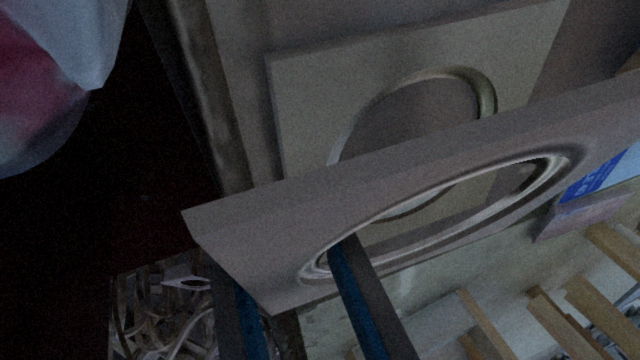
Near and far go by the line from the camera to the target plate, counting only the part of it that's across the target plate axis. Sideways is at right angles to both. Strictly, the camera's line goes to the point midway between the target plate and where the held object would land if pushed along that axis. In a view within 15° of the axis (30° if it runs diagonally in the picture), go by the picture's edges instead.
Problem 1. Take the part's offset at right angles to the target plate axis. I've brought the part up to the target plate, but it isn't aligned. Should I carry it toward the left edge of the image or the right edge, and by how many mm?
The right edge, 13 mm

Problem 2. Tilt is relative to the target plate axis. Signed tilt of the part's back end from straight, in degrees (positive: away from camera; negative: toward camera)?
+15°

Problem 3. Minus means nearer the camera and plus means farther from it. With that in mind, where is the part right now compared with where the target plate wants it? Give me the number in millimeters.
-29 mm

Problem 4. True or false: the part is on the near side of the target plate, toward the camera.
True

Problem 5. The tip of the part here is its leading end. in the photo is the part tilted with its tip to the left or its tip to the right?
right
